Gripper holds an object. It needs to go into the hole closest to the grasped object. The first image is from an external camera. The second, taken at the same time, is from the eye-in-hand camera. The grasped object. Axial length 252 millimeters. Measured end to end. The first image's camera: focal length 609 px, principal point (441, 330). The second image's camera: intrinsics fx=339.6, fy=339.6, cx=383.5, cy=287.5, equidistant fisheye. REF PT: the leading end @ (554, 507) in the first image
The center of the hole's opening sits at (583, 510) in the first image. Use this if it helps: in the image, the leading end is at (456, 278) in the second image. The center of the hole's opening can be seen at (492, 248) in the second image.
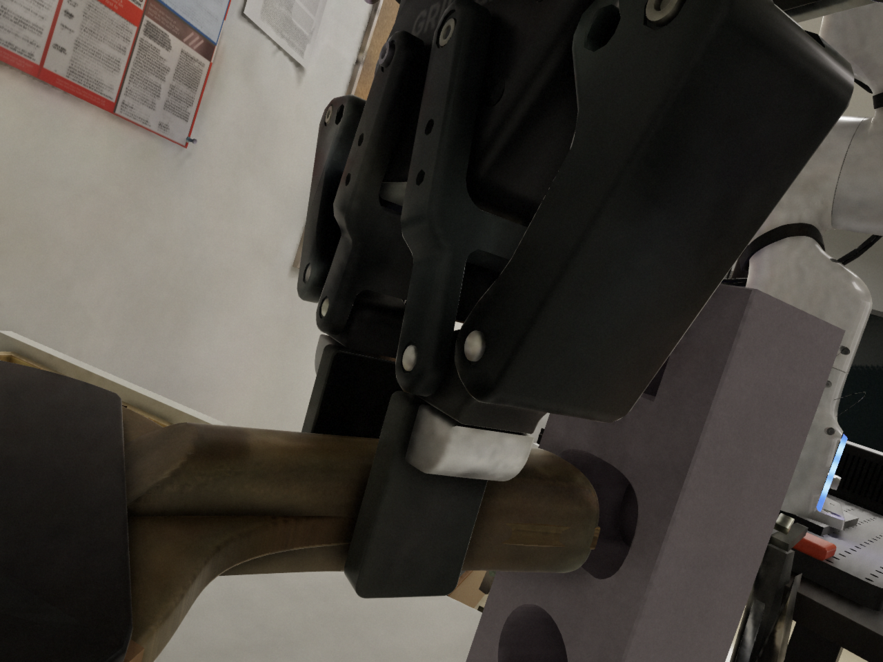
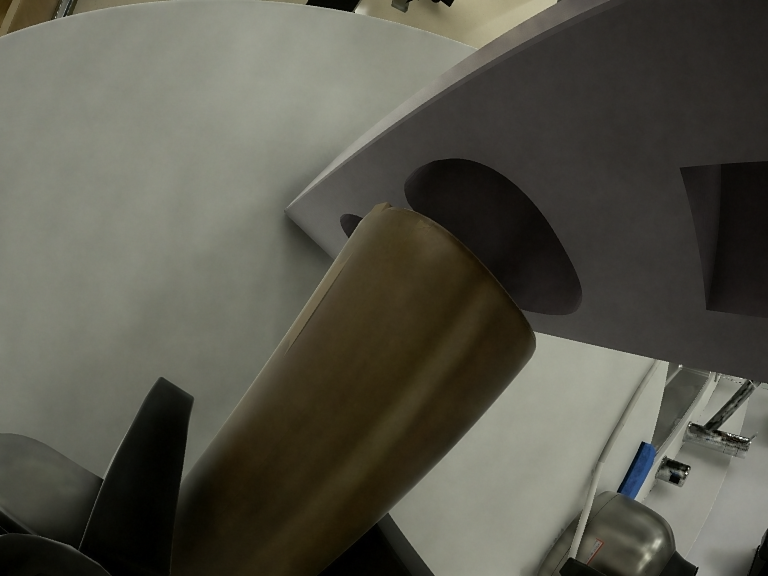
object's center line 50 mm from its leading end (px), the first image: (378, 503)
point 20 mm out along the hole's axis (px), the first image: (523, 501)
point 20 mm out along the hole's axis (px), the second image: (422, 346)
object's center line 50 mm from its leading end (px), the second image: (262, 510)
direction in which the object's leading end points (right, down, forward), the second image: [0.63, -0.77, 0.14]
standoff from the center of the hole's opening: 8.1 mm
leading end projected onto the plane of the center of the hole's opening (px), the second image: (483, 241)
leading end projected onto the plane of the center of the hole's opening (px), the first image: (578, 510)

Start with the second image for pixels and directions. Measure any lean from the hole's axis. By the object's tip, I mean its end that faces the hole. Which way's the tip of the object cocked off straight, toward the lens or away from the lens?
Toward

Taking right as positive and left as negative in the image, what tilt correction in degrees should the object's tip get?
-2°
